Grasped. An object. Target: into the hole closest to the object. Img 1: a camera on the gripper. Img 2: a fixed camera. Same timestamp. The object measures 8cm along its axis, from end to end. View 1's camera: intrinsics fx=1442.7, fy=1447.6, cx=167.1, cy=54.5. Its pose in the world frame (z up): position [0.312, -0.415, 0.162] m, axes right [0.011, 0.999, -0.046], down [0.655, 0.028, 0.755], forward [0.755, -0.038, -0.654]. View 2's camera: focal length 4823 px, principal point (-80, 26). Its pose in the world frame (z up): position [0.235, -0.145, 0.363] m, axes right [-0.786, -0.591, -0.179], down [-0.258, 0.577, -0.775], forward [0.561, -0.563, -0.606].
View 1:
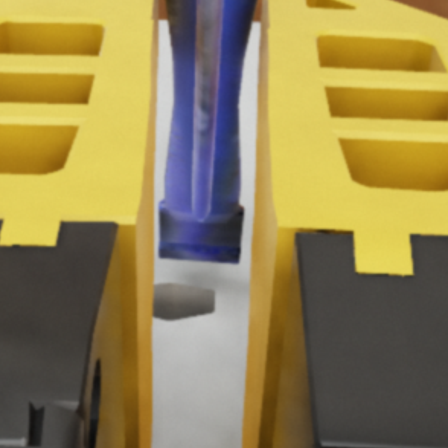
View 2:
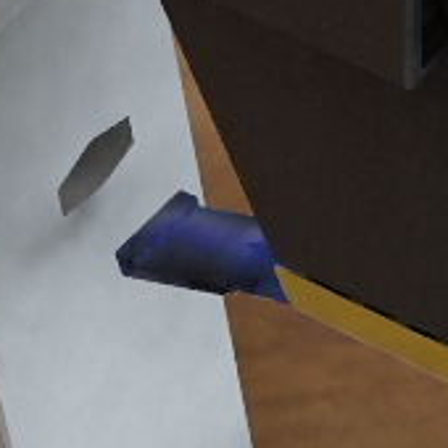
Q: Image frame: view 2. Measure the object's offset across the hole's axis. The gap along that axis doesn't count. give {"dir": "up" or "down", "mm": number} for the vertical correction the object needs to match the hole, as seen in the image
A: {"dir": "up", "mm": 5}
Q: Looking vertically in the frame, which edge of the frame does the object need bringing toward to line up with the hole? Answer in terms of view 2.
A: The top edge
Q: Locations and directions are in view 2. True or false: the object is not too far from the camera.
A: True
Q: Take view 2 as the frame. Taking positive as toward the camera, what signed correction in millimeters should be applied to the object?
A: -1 mm
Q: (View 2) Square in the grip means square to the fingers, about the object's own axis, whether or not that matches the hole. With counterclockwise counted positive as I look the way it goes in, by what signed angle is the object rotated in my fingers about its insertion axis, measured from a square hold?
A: -2°
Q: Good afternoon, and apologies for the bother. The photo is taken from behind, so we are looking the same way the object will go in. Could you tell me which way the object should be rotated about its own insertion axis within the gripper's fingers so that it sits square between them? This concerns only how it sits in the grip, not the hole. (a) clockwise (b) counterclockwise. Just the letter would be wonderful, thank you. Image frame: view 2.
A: b
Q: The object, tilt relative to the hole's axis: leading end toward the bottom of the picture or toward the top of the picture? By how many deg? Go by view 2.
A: 5° down
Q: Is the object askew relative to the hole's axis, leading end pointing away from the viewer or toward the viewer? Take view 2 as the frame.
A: Away
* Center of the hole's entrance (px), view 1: (170, 301)
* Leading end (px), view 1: (199, 252)
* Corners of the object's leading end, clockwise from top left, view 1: (159, 239), (240, 245), (239, 265), (158, 259)
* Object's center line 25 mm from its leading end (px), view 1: (203, 168)
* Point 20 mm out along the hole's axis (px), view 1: (169, 221)
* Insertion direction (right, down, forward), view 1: [0.01, 0.66, 0.76]
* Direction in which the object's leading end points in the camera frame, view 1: [0.00, 0.53, 0.85]
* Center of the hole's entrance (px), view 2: (95, 164)
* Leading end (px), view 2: (149, 232)
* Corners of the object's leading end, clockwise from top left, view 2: (112, 252), (179, 188), (186, 212), (120, 276)
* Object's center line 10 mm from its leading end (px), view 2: (228, 249)
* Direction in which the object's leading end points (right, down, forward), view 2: [-0.74, -0.14, 0.66]
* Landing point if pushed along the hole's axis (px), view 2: (77, 207)
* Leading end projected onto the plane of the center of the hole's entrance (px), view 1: (199, 287)
